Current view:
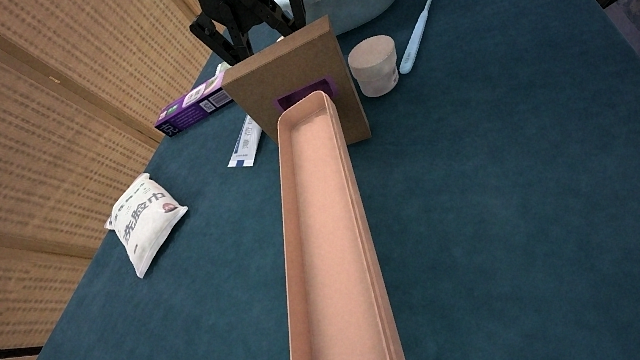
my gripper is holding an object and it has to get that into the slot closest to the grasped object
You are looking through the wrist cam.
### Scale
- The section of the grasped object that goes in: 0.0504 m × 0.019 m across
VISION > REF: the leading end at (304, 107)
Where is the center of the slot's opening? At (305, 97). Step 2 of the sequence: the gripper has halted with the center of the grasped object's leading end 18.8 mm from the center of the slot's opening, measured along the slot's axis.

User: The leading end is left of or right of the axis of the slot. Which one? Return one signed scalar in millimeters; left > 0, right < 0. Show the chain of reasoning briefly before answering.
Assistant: Leading end at (304, 107), slot at (305, 97)
Gap along the axis ≈ 18.8 mm
Pushed straight in, it lands at (304, 93)
Its miss has a component of 0.5 px left
Scale that way ≈ 1.08 px/mm
Offset = 0.5 / 1.08 = 0.5 mm
So: +0.5

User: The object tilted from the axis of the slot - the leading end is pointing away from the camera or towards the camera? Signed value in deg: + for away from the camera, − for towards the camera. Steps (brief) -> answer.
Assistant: Leading end at (304, 107)
50 mm back along its center line: (311, 151)
If it were straight, that would be at (305, 152)
The difference has a component of 1.2 px towards the camera
At about 0.84 px/mm, that's 1.2 / 0.84 = 1.4 mm
Its rear end leans asin(1.4 / 50) = 2° that way, so its leading end points away from the camera
So: +2

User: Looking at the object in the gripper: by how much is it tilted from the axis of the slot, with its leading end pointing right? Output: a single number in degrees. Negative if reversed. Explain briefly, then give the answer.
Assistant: Leading end at (304, 107)
50 mm back along its center line: (311, 151)
If it were straight, that would be at (305, 152)
The difference has a component of 6.1 px right
At about 1.33 px/mm, that's 6.1 / 1.33 = 4.6 mm
Its rear end leans asin(4.6 / 50) = 5° that way, so its leading end points left
So: -5

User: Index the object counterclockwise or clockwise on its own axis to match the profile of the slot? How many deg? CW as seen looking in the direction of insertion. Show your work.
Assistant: Across its leading end, its midline runs from (288, 118) to (322, 96)
Matched to the slot, that would run from (286, 116) to (324, 98)
So it's rolled about 8° counterclockwise
So: 8° clockwise

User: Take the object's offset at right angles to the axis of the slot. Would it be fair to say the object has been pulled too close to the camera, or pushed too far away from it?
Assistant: pulled
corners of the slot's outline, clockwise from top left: (276, 100), (326, 77), (334, 95), (287, 115)
